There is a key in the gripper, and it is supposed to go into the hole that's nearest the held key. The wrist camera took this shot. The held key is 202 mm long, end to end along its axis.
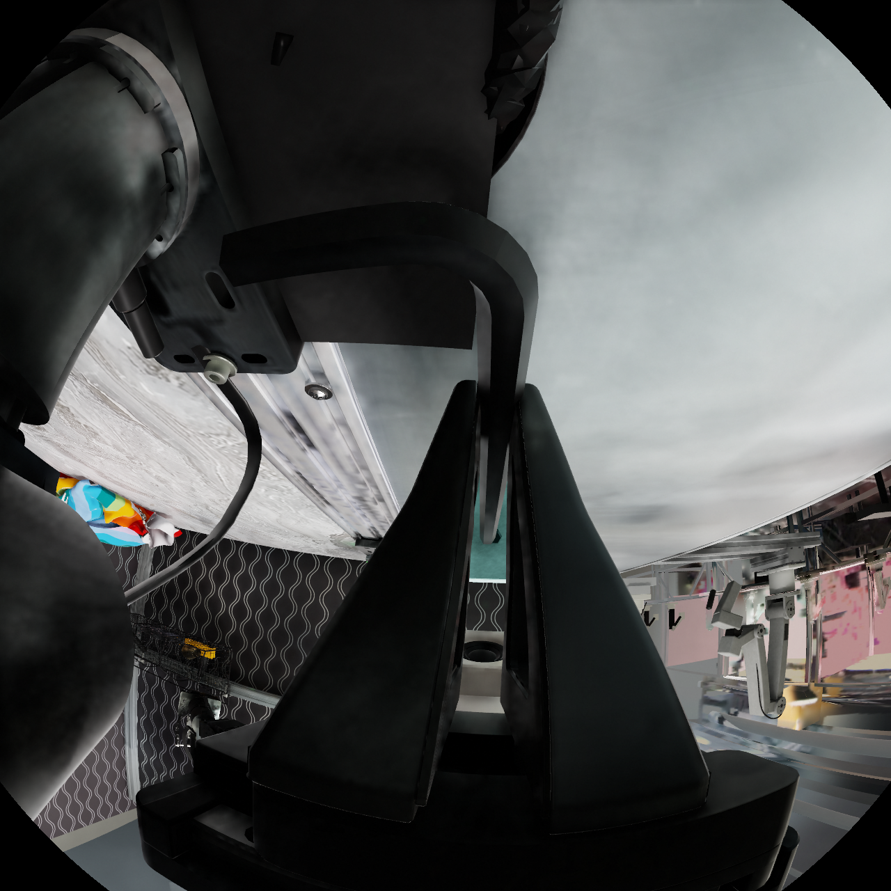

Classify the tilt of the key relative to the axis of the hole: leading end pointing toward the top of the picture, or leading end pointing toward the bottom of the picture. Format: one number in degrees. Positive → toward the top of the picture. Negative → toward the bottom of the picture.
0.9

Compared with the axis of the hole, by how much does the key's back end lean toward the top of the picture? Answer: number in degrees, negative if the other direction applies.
-0.9

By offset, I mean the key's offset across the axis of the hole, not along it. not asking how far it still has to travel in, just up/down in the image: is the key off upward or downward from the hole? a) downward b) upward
a

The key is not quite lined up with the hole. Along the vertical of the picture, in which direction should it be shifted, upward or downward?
Upward

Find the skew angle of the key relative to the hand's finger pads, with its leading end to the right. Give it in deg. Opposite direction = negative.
0.0

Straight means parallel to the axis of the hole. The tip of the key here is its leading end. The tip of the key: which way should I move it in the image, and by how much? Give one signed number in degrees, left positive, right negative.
-3.3°

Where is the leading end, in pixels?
(487, 537)

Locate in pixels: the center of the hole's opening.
(493, 536)

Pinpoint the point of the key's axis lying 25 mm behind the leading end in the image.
(488, 529)

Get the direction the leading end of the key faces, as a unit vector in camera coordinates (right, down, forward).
[0.09, 0.41, 0.91]

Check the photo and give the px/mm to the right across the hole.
1.7

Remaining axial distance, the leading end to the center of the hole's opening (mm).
Unclear when looking along the axis: probably 0 to 12 mm. A side view would settle it.

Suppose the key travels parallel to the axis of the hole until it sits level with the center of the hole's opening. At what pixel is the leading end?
(487, 538)
